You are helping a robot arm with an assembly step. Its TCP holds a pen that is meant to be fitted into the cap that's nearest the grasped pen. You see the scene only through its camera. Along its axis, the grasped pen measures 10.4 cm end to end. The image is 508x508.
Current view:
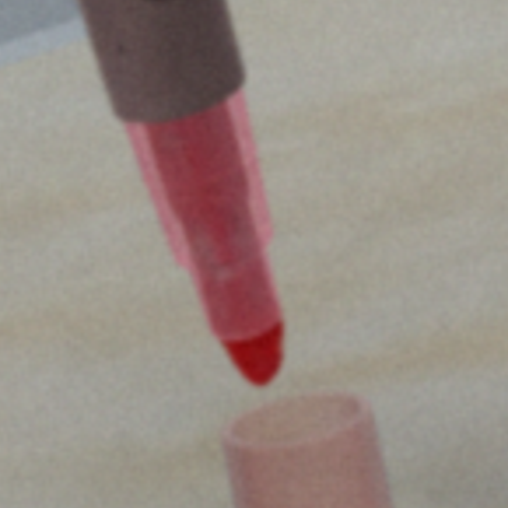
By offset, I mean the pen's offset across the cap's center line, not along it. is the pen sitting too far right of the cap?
no
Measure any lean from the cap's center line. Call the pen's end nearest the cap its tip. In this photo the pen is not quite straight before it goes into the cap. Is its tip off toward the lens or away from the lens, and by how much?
Away from the lens, 6°
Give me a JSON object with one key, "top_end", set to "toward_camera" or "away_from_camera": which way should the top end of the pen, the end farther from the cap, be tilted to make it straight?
{"top_end": "away_from_camera"}
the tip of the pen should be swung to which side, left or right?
left
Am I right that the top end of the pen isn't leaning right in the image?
Yes
